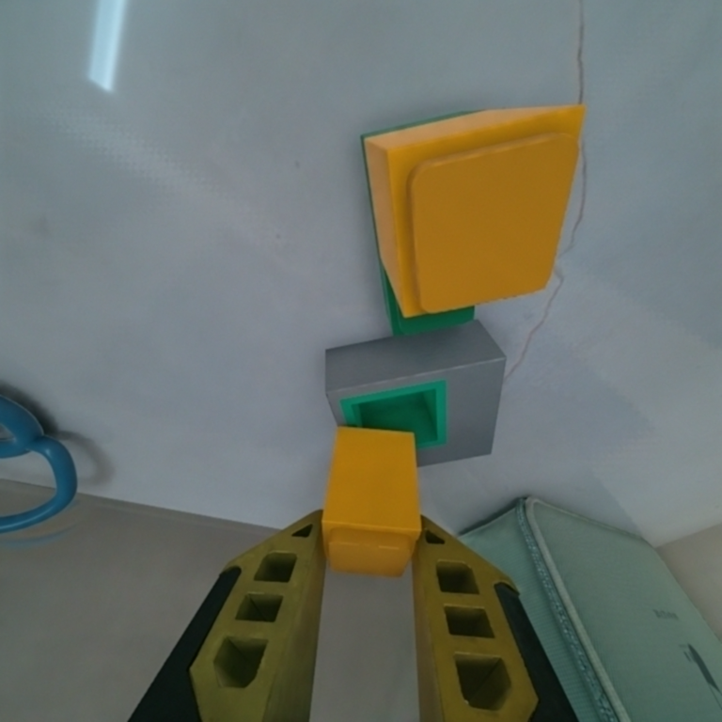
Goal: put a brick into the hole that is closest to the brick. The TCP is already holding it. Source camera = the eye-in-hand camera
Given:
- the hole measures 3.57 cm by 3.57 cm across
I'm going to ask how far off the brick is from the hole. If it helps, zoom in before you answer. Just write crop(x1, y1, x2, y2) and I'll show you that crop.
crop(250, 270, 560, 580)
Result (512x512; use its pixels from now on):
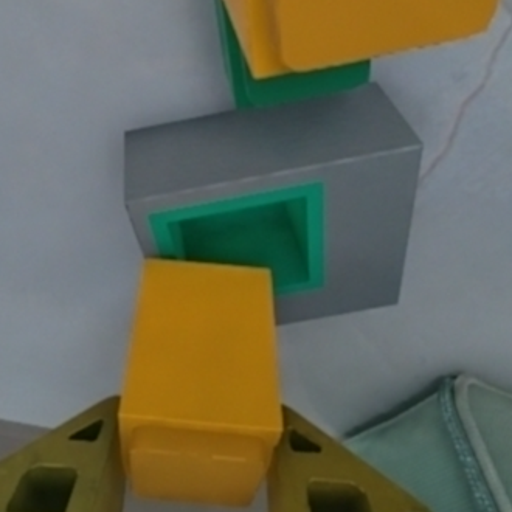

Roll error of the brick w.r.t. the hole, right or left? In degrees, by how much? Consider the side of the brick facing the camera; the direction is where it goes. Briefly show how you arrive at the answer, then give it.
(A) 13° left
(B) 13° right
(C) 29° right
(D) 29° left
Across its leading end, its midline runs from (144, 295) to (261, 305)
Matched to the hole, that would run from (146, 303) to (261, 297)
So it's rolled about 13° right
So: B

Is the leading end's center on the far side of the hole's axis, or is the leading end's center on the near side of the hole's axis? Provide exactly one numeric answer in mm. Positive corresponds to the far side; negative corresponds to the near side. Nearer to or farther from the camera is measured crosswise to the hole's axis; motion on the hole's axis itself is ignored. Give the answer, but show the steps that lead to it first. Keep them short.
Leading end at (202, 300), hole at (243, 254)
Gap along the axis ≈ 6.8 mm
Pushed straight in, it lands at (199, 280)
Its miss has a component of 18.0 px to the far side
Scale that way ≈ 2.26 px/mm
Offset = 18.0 / 2.26 = 8.0 mm
So: 8.0

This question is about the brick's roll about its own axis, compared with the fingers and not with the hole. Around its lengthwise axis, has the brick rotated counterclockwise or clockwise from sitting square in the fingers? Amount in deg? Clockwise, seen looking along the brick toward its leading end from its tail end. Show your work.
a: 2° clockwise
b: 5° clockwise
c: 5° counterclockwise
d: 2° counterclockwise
Across its leading end, its midline runs from (144, 295) to (261, 305)
Square in the fingers, that would run from (144, 298) to (261, 302)
So it's rolled about 5° clockwise
So: b

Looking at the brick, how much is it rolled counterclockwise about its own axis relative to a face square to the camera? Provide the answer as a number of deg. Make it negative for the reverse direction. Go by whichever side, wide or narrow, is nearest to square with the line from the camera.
-2

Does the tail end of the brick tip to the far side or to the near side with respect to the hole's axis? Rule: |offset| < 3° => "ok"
ok
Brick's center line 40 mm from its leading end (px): (194, 463)
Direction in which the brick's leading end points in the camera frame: [0.07, -0.62, 0.78]
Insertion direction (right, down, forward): [-0.09, -0.62, 0.78]
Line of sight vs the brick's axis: 55°
